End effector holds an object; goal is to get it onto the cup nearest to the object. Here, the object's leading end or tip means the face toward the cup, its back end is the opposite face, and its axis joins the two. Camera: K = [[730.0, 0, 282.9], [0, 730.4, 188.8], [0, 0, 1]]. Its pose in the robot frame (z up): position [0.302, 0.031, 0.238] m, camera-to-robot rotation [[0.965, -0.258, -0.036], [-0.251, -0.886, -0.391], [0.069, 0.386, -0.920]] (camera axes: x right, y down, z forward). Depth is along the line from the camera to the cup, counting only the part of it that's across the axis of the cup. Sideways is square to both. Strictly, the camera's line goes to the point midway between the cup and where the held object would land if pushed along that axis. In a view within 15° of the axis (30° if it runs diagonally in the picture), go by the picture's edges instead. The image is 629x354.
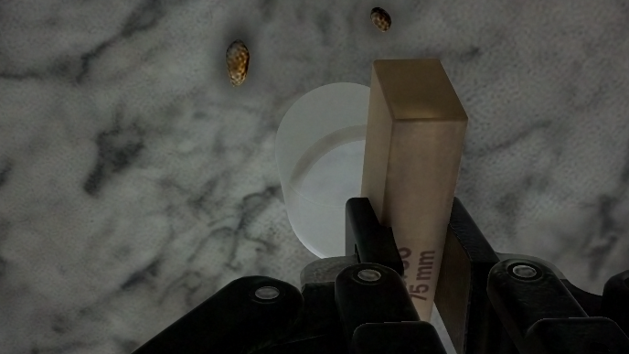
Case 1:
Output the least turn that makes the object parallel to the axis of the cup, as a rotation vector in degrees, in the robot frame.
[-14, 4, 0]

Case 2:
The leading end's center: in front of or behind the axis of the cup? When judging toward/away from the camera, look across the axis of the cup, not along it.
In front

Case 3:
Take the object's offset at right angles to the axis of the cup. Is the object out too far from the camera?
No

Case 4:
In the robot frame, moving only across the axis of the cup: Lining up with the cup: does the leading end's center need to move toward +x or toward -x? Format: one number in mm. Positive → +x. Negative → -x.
-4.2

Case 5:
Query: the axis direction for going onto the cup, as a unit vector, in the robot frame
[0.00, 0.00, -1.00]

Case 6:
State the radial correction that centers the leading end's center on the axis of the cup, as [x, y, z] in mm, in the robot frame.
[-4.2, -13.3, 0.0]

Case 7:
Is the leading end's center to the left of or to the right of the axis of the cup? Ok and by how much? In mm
Right, 6.6 mm

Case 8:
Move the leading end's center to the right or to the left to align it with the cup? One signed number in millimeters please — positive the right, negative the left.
-6.6

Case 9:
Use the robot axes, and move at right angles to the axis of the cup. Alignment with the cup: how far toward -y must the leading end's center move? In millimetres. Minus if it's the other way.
13.3

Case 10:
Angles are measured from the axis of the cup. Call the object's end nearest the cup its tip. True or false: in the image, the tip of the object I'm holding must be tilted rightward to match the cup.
False

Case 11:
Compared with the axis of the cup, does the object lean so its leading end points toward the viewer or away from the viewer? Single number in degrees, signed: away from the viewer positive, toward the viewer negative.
-12.9

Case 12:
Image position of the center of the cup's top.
(364, 202)

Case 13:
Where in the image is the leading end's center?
(389, 196)

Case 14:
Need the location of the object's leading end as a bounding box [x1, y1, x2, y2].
[349, 56, 439, 304]

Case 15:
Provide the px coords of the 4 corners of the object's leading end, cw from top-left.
(372, 58), (439, 56), (402, 302), (349, 304)

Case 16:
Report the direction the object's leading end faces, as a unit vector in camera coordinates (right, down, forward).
[-0.06, -0.60, 0.80]

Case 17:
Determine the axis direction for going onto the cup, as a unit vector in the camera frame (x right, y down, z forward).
[-0.07, -0.39, 0.92]

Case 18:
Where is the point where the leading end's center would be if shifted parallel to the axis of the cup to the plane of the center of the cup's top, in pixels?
(369, 157)
